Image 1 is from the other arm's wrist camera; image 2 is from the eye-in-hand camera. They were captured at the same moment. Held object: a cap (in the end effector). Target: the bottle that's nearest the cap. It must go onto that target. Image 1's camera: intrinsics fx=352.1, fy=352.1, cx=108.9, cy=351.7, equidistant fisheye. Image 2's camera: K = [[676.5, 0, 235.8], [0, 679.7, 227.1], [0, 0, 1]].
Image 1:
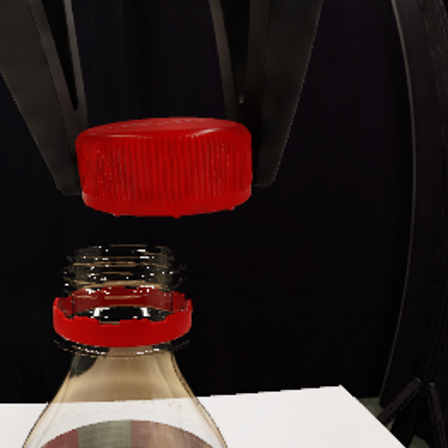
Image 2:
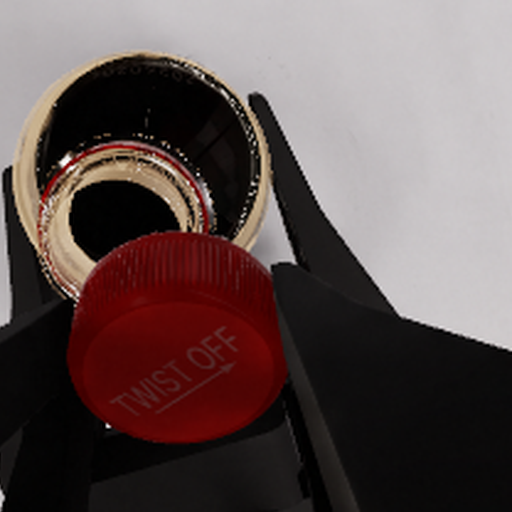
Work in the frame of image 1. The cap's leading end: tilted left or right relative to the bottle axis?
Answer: right
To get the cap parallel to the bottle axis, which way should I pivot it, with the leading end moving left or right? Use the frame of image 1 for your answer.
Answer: left
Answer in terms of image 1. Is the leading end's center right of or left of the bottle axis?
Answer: right
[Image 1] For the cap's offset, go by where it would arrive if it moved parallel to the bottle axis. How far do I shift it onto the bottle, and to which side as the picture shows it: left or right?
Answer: 8.9 mm to the left
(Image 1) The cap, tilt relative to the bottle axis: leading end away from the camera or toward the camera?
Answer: away
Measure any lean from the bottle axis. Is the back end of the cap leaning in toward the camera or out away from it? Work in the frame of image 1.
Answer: toward
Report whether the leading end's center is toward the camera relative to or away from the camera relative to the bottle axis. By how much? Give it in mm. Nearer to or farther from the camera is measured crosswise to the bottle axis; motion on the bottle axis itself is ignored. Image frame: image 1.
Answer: toward, 8.8 mm
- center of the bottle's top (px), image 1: (121, 249)
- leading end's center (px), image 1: (166, 191)
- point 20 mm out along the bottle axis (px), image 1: (118, 154)
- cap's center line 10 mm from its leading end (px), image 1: (162, 137)
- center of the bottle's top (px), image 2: (116, 247)
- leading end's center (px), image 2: (181, 313)
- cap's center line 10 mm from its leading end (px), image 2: (179, 362)
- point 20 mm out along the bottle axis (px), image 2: (98, 290)
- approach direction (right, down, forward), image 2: [-0.06, -0.25, 0.97]
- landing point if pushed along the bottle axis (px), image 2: (182, 286)
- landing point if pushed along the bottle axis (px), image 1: (167, 255)
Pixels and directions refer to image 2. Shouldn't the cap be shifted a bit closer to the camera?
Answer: Yes
